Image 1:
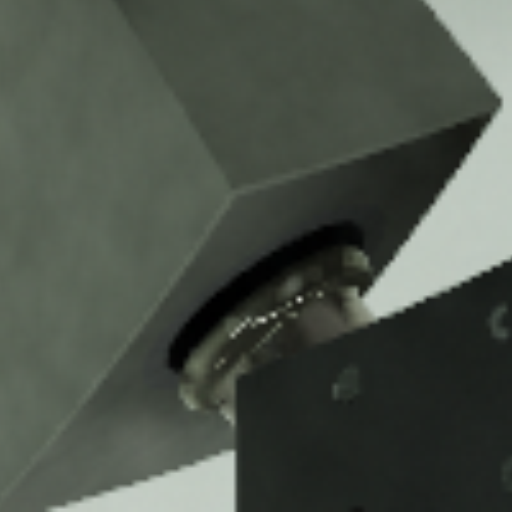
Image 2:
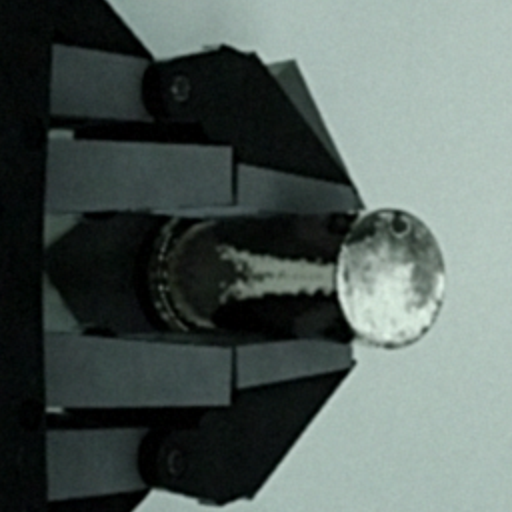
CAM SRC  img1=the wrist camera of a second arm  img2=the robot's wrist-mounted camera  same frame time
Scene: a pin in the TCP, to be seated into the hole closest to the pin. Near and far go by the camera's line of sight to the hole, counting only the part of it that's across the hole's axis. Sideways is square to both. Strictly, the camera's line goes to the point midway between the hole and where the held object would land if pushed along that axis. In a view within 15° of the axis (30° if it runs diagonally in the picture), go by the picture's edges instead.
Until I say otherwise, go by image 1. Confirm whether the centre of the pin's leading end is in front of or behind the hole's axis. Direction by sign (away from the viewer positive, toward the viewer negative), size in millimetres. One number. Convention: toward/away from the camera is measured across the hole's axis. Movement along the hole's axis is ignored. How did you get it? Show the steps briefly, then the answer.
Image 1: leading end at (266, 317), hole at (267, 301)
Image 2: leading end at (203, 273), hole at (194, 274)
Let g be the gap along the axis, d the offset away from image 1's camera, and s the offset to the right in image 1
s ≈ -1.0 mm
In image 1 it looks 1.6 mm out along the axis: 0.94 g + 0.35 d = 1.6
In image 2 it looks -0.4 mm across the axis (down is positive): -1.0 d - 0.03 s = -0.4
Solving: g = 1.5 mm, d = 0.4 mm
So: 0.4
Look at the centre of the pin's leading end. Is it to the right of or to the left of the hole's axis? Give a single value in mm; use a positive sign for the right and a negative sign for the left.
-1.0
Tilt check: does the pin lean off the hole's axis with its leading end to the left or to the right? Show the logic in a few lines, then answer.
Leading end at (266, 317)
10 mm back along its center line: (308, 378)
If it were straight, that would be at (302, 381)
The difference has a component of 6.3 px to the right
At about 9.15 px/mm, that's 6.3 / 9.15 = 0.7 mm
Its tail end leans asin(0.7 / 10) = 4° that way, so its leading end points to the left
So: left
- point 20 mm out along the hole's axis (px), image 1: (339, 431)
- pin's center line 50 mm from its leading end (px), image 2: (337, 277)
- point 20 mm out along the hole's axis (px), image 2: (245, 283)
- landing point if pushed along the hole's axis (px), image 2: (199, 273)
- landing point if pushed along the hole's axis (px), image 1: (261, 307)
